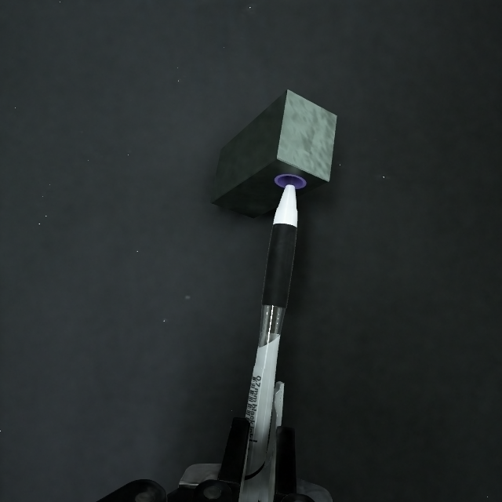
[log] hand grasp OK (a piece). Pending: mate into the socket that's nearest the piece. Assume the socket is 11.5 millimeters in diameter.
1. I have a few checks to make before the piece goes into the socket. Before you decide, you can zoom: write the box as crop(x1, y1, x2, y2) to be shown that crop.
crop(200, 160, 340, 300)
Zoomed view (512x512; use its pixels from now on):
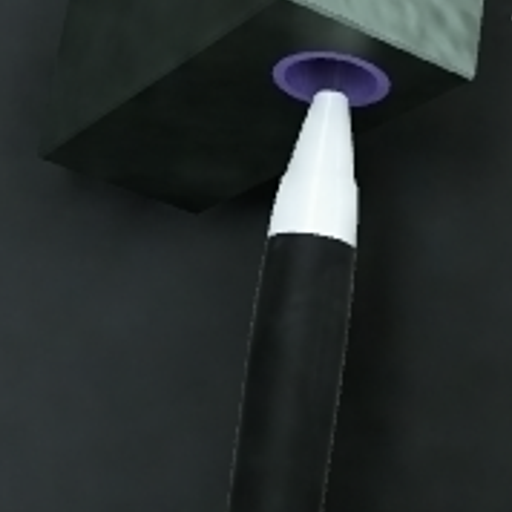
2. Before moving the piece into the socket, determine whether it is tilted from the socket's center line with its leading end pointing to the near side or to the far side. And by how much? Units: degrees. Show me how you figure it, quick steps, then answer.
If it were straight, the piece would be seen about 64° from end-on
It's seen about 69° from end-on
Its rear end leans 69 - 64 = 5° to the far side, so its leading end points to the near side
So: 5° to the near side
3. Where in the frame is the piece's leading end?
(331, 96)
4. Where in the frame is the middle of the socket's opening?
(330, 80)
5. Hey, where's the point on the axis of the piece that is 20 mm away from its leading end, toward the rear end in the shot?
(309, 256)
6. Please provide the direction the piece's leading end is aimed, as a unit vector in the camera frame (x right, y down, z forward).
[0.15, -0.97, 0.19]
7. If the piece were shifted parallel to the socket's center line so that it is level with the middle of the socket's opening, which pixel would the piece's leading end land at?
(335, 72)
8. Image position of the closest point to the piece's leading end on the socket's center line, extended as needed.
(327, 103)
